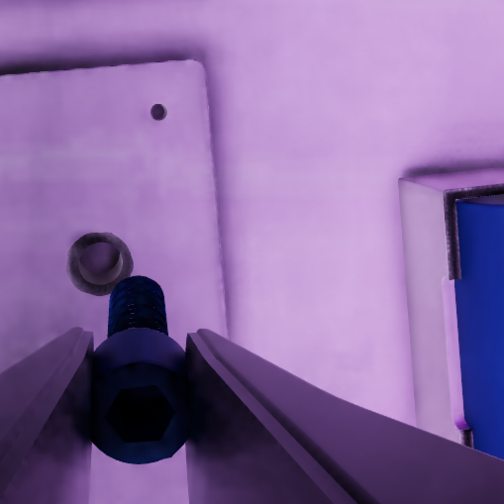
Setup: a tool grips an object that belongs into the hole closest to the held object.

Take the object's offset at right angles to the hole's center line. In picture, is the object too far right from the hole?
Yes
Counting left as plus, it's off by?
-3.8 mm
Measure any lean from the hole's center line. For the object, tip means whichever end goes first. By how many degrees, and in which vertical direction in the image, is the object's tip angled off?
10° up
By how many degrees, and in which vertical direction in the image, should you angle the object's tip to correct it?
10° down
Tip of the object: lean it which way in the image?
Left
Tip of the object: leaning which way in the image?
Right
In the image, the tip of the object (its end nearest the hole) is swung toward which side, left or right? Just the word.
right
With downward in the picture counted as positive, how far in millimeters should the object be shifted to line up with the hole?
+4.0 mm
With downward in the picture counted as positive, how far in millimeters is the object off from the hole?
-4.0 mm
